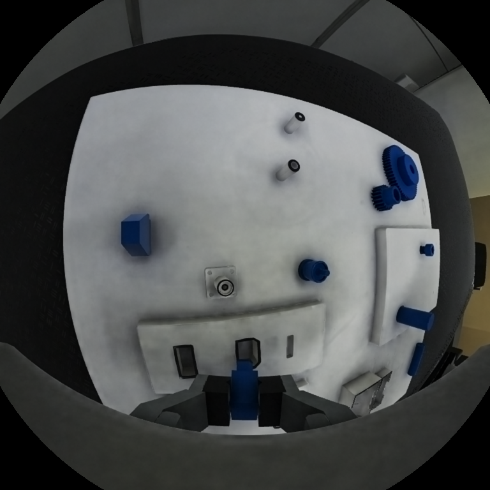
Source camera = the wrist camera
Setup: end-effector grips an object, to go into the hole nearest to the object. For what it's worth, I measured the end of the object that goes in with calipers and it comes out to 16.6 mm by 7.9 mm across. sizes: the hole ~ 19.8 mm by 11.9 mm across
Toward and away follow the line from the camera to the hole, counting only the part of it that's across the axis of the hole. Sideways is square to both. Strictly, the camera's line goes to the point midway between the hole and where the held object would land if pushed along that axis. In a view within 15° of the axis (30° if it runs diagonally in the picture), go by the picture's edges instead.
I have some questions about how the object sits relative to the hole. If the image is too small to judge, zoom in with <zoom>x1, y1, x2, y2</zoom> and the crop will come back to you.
<zoom>160, 300, 290, 430</zoom>
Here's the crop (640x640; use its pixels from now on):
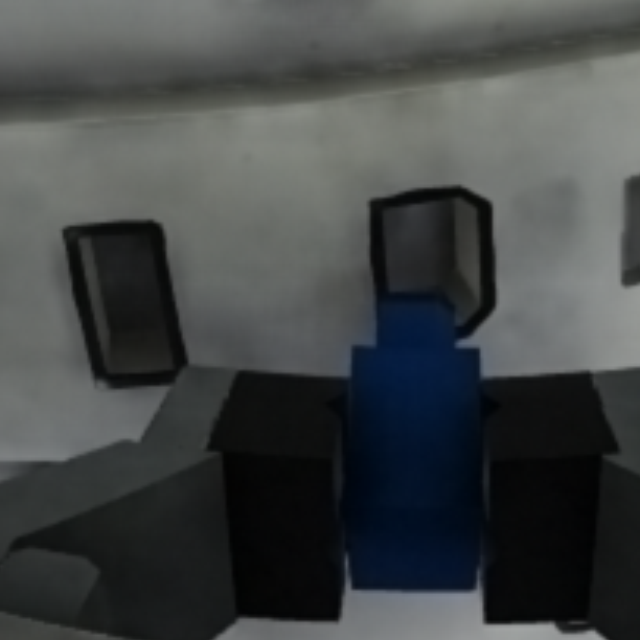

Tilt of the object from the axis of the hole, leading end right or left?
Right

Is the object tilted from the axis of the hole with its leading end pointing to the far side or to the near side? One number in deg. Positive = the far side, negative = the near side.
-12

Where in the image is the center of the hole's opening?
[434, 270]

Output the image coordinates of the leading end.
[417, 338]

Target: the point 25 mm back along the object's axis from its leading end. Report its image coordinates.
[413, 538]

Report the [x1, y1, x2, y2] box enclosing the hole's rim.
[382, 198, 483, 341]

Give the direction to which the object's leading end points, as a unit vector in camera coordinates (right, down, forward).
[0.01, -0.30, 0.96]

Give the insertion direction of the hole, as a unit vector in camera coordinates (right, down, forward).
[-0.25, 0.02, 0.97]

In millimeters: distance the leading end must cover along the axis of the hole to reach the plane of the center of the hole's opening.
13.2 mm

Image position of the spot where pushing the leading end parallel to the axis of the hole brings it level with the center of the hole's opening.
[389, 280]

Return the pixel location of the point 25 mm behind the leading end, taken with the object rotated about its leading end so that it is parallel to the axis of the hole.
[490, 484]

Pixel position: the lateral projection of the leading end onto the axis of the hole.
[467, 326]
